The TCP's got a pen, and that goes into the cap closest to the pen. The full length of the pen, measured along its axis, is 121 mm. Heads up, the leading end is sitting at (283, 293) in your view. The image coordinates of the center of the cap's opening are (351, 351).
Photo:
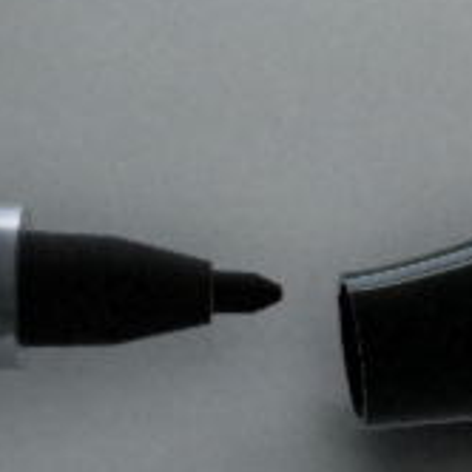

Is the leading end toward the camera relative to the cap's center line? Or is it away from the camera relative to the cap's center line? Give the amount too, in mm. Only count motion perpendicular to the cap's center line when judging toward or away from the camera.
Can't tell exactly from this view: probably between 6.0 mm toward and 5.0 mm away. A closer look or another angle would help.

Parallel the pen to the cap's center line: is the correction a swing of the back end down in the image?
yes

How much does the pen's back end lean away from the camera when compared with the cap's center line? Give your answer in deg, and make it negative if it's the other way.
0
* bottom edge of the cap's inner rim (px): (360, 419)
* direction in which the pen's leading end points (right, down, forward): [0.99, 0.01, 0.15]
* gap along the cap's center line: 6.2 mm
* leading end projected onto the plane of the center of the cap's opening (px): (347, 285)
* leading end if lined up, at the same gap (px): (289, 359)
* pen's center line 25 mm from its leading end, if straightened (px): (14, 327)
